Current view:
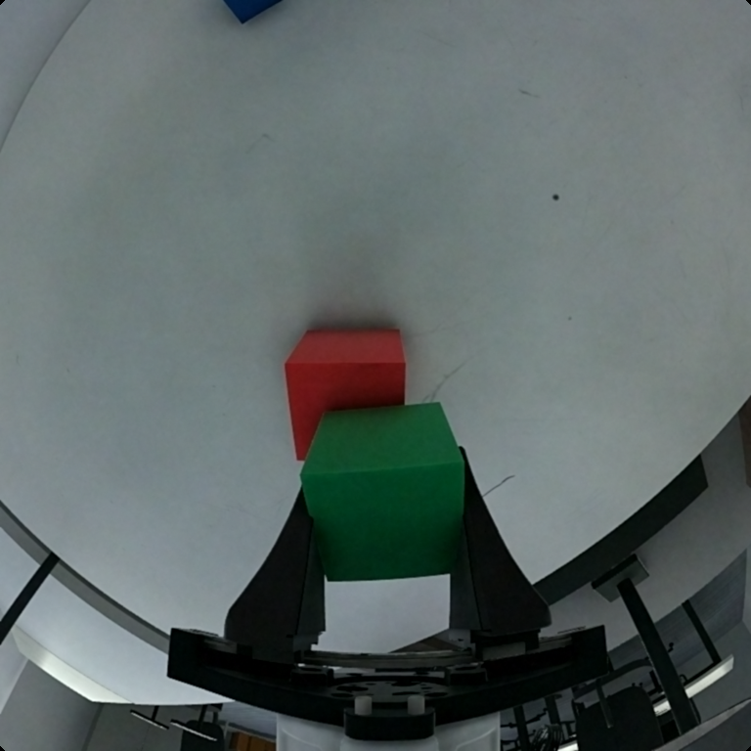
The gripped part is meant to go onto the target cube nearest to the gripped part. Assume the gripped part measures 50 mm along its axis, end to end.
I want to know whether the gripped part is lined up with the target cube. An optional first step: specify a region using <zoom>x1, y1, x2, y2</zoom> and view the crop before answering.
<zoom>210, 350, 520, 660</zoom>
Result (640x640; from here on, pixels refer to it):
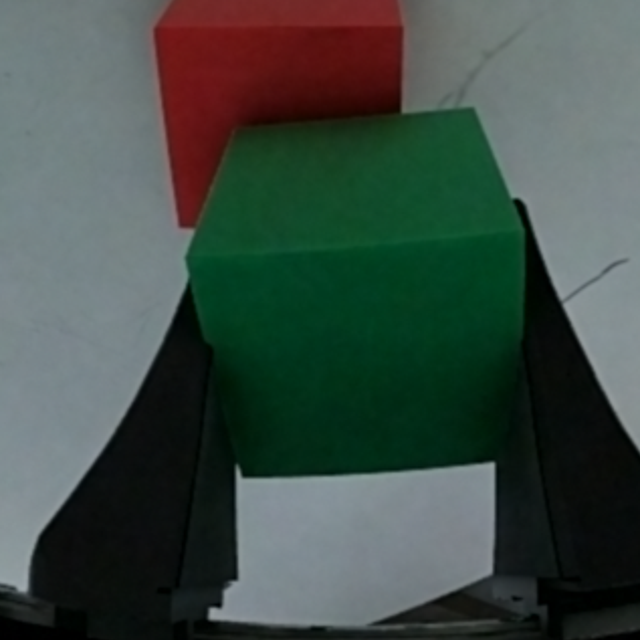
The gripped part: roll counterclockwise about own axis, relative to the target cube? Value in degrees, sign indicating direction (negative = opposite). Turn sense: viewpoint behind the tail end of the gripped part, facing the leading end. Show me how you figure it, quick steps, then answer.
Across its leading end, its midline runs from (251, 230) to (478, 211)
Matched to the target cube, that would run from (250, 221) to (478, 220)
So it's rolled about 5° counterclockwise
Answer: 5
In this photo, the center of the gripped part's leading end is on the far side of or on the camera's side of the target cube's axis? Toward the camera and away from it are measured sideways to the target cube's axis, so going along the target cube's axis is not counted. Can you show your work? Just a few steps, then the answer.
Leading end at (364, 222), target cube at (281, 137)
Gap along the axis ≈ 3.9 mm
Pushed straight on, it lands at (364, 211)
Its miss has a component of 68.9 px away from the camera
Scale that way ≈ 3.91 px/mm
Offset = 68.9 / 3.91 = 17.6 mm
Answer: Far side
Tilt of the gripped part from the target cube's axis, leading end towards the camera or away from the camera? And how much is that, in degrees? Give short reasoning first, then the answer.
If it were straight, the gripped part would be seen about 36° from end-on
It's seen about 30° from end-on
Its tail end leans 36 - 30 = 6° towards the camera, so its leading end points away from the camera
Answer: Away, 6°
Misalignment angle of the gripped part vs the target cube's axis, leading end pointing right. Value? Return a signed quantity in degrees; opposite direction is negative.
1
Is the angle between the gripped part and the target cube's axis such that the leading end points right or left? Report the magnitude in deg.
Right, 1°
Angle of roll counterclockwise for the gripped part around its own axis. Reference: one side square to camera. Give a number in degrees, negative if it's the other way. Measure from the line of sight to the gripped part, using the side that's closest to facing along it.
4
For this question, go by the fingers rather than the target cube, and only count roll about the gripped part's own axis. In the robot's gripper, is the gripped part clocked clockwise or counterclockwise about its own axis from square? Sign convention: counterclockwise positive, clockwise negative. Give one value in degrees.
5
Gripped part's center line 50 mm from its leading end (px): (367, 374)
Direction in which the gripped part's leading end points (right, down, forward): [0.02, -0.29, 0.96]
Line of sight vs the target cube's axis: 30°
